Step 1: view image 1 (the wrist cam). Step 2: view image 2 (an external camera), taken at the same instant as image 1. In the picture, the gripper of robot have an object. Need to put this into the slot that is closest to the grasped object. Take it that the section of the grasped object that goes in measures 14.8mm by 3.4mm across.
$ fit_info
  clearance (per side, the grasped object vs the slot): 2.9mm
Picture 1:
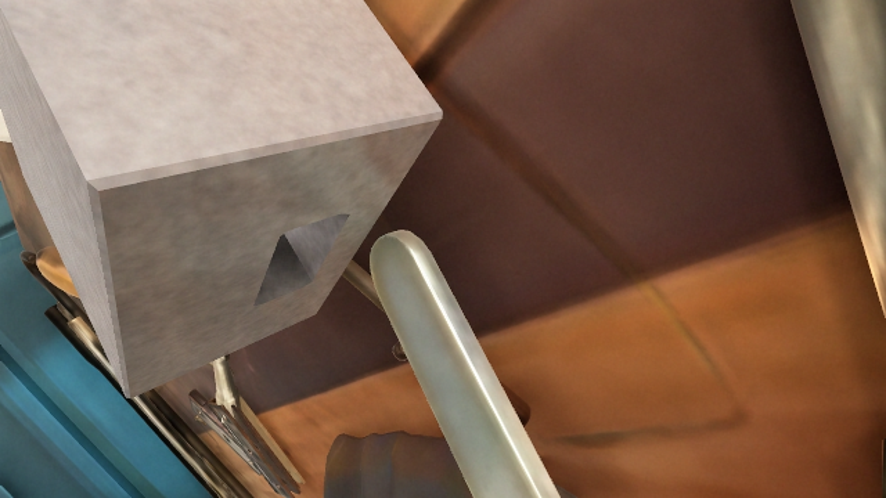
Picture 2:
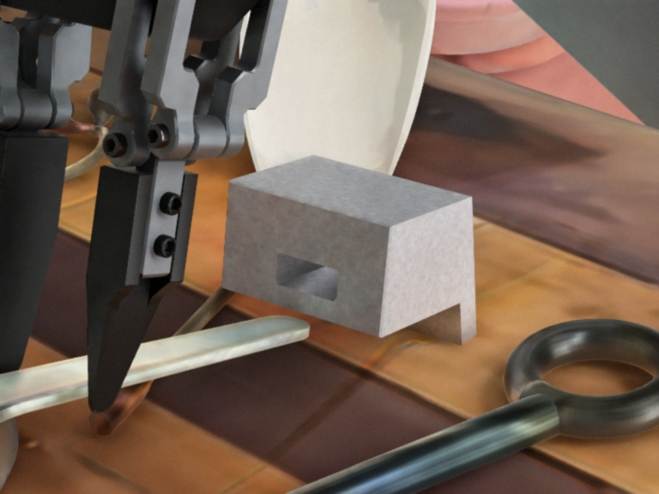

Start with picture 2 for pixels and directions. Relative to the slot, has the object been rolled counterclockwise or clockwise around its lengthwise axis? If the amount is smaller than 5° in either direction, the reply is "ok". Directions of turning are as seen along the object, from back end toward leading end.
ok
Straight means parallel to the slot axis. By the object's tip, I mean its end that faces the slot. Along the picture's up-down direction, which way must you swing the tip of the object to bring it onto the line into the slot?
Upward
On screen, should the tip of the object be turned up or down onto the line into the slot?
up
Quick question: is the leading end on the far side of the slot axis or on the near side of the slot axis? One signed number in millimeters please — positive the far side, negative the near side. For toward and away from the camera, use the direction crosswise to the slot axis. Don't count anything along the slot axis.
+7.8
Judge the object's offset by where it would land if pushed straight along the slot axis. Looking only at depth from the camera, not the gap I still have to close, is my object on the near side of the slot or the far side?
It's on the far side.
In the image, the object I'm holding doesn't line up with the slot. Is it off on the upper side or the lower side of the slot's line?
lower
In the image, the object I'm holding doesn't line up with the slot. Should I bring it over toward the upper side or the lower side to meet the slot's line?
upper
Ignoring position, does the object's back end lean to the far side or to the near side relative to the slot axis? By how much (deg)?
Far side, 2°
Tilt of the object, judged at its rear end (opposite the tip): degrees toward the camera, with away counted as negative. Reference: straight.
-2°
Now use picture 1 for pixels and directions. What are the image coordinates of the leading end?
(384, 237)
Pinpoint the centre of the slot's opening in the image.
(298, 263)
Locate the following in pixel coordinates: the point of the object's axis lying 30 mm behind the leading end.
(479, 427)
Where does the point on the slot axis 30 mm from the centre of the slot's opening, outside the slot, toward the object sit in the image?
(421, 473)
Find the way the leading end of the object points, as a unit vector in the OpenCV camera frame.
[-0.46, -0.87, 0.18]
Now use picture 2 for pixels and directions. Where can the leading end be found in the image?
(299, 324)
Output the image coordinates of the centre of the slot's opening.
(306, 277)
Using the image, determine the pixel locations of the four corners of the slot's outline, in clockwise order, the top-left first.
(277, 252), (339, 270), (336, 302), (275, 283)
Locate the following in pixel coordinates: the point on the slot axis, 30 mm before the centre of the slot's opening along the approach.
(241, 301)
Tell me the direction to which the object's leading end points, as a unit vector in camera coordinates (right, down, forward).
[0.62, -0.13, 0.77]
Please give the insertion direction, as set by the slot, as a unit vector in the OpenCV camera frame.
[0.56, -0.21, 0.80]
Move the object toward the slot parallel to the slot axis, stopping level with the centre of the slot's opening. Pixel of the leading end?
(301, 323)
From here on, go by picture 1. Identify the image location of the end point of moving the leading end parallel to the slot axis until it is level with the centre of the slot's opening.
(381, 233)
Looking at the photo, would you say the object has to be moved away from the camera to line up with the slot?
No
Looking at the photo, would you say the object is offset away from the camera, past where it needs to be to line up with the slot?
Yes
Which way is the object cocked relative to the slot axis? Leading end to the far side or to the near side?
Near side
